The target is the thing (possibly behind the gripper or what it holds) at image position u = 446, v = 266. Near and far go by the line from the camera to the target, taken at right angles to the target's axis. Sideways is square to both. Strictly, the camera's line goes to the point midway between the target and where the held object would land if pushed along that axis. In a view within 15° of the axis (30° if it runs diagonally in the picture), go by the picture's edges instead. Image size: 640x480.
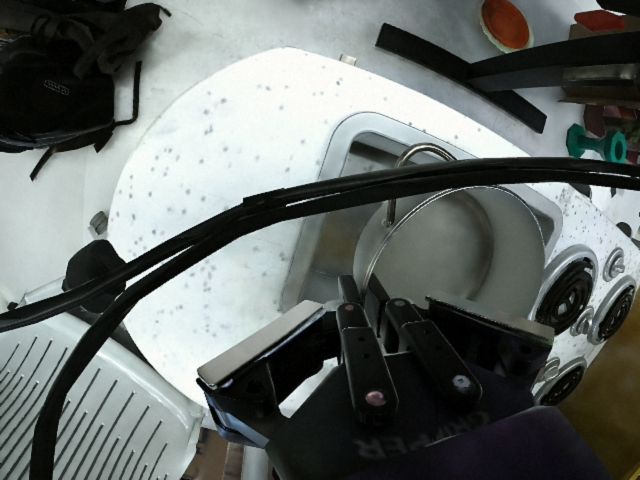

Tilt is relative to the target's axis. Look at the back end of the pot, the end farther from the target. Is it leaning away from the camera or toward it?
Toward it
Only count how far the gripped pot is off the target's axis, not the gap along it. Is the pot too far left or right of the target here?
left
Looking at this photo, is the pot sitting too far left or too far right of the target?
It's sitting too far left.
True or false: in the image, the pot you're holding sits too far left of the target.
True
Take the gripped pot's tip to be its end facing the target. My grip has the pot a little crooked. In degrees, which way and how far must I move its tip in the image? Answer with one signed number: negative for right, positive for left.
-4°
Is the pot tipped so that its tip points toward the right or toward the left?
Its tip points toward the left.
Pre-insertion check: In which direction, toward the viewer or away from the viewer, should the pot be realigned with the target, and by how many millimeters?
Away from the viewer, 32.0 mm
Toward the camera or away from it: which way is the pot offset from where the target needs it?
Toward
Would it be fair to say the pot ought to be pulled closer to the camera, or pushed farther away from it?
pushed
